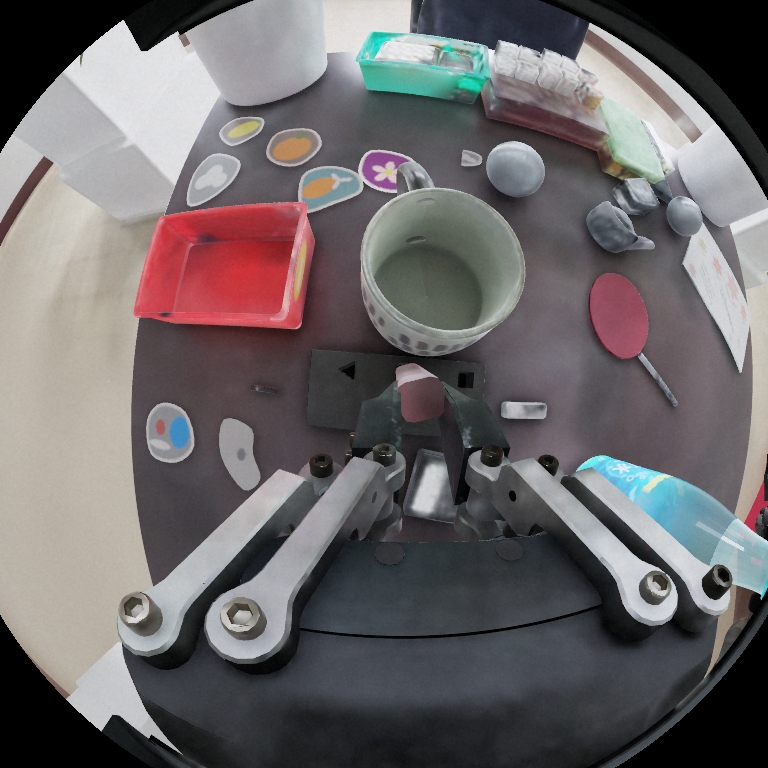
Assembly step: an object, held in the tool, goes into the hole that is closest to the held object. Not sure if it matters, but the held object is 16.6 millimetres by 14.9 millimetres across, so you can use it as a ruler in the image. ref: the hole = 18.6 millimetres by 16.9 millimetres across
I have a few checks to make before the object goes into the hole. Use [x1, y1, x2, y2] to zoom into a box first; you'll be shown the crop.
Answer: [350, 320, 450, 420]
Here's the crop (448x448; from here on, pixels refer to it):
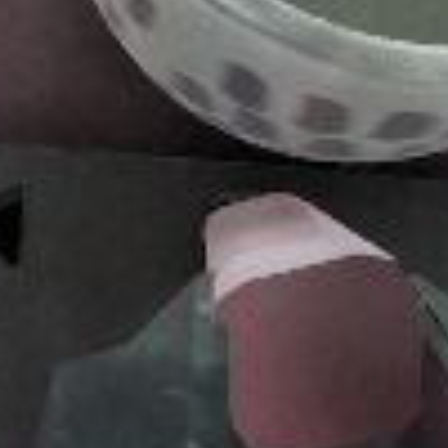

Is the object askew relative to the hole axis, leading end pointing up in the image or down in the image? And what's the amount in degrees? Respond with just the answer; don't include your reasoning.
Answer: up, 7°

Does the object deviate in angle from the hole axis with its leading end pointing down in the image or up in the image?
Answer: up

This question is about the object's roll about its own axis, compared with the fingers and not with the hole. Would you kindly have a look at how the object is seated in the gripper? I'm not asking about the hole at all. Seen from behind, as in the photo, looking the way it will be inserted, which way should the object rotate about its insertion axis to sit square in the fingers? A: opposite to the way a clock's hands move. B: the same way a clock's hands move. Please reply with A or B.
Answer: B

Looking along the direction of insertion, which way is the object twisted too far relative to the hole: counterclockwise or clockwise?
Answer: counterclockwise

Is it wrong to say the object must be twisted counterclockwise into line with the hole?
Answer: Yes

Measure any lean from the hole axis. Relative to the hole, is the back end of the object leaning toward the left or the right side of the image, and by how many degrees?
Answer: Toward the left side, 2 degrees
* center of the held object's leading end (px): (260, 244)
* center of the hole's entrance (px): (261, 245)
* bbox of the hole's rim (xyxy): [202, 191, 320, 299]
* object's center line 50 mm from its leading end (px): (278, 277)
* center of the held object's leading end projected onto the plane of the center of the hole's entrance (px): (260, 245)
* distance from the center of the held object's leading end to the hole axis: 0.2 mm
